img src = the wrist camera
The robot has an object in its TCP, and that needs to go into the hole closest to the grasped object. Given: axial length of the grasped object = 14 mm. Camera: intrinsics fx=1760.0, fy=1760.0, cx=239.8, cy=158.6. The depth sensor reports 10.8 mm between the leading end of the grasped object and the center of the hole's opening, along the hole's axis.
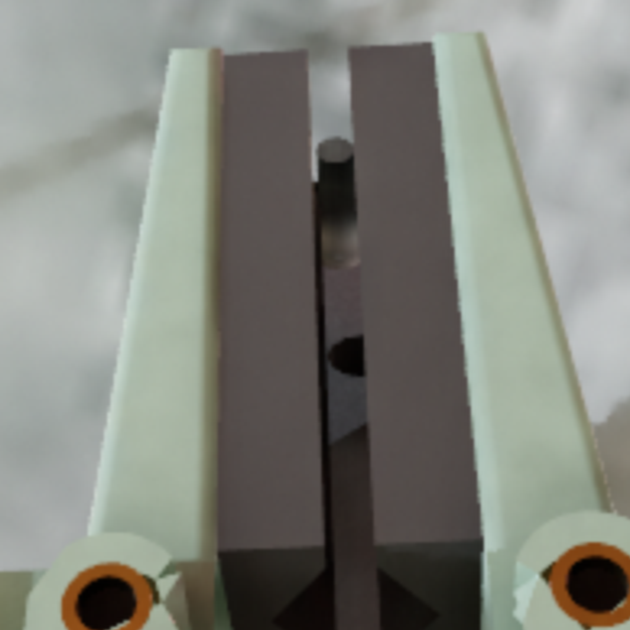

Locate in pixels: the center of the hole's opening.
(362, 355)

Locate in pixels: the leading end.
(340, 252)

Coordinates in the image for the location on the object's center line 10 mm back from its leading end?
(336, 177)

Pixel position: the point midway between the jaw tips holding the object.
(334, 147)

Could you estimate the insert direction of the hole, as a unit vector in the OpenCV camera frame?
[0.07, 0.87, 0.49]

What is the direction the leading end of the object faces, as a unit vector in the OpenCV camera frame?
[0.08, 0.74, 0.67]

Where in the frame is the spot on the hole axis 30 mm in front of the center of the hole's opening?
(351, 88)

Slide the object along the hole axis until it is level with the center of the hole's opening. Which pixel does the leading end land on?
(344, 342)

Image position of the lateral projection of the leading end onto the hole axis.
(358, 264)

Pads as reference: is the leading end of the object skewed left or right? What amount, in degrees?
left, 1°

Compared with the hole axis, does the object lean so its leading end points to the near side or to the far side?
far side

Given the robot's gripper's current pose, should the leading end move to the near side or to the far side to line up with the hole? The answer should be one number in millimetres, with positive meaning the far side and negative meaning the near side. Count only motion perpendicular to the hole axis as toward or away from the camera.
-2

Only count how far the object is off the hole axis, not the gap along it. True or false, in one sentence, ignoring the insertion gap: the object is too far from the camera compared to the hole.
True, it is too far from the camera.
